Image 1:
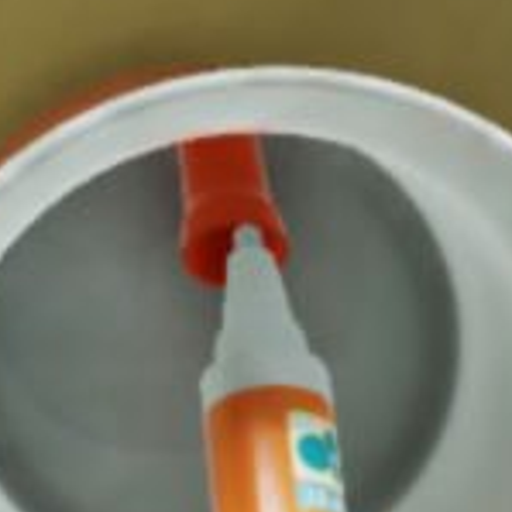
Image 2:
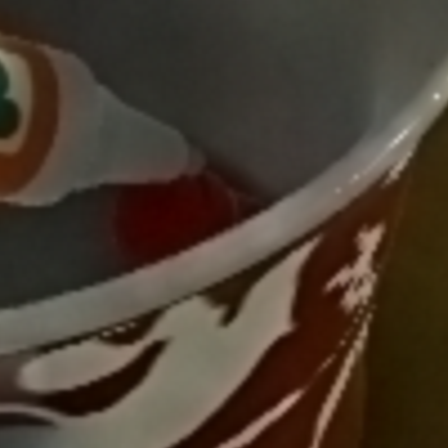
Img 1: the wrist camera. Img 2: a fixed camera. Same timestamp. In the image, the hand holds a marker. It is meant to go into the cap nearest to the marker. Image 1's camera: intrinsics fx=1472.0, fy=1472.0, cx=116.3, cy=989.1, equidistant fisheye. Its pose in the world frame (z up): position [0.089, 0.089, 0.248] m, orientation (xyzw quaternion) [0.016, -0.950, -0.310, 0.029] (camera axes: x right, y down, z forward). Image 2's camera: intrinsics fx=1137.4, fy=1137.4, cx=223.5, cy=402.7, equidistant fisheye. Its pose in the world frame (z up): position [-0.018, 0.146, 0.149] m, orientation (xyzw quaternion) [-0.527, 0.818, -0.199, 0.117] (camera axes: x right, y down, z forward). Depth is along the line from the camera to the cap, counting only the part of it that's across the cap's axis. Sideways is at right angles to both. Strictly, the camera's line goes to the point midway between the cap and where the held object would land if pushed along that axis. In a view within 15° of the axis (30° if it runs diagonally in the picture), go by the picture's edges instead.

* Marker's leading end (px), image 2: (196, 162)
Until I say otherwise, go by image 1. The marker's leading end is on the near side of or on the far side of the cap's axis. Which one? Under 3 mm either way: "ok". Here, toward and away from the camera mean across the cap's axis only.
Near side
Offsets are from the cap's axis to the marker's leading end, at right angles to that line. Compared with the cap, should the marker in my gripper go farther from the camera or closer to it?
It should go farther from the camera.
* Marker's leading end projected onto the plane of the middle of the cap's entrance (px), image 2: (211, 168)
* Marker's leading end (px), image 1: (246, 229)
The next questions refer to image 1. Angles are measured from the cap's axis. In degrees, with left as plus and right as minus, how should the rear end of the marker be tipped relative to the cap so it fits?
-2°
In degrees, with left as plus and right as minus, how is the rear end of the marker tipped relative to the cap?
+2°
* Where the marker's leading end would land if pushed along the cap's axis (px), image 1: (244, 213)
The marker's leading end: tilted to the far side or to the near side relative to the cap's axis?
Near side
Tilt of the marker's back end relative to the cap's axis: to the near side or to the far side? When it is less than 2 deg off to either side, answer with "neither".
Far side
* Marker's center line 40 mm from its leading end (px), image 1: (275, 482)
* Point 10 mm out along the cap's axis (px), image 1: (243, 306)
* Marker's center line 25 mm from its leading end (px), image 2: (43, 127)
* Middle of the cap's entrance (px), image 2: (161, 214)
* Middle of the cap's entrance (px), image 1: (235, 254)
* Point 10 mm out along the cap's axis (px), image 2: (111, 198)
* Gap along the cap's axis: 3 mm
